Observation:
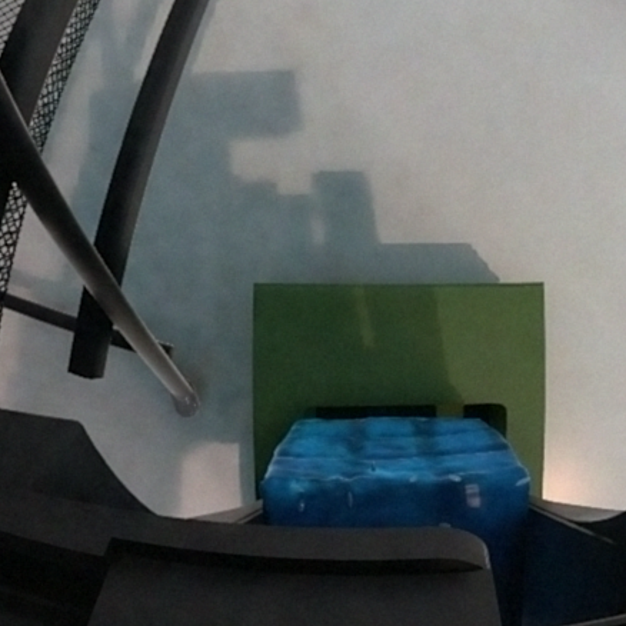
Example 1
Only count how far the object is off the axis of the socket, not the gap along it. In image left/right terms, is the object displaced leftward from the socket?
Yes

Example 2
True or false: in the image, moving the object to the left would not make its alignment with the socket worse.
False

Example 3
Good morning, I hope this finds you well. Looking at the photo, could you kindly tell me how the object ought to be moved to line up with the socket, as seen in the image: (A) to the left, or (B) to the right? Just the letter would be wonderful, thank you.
B
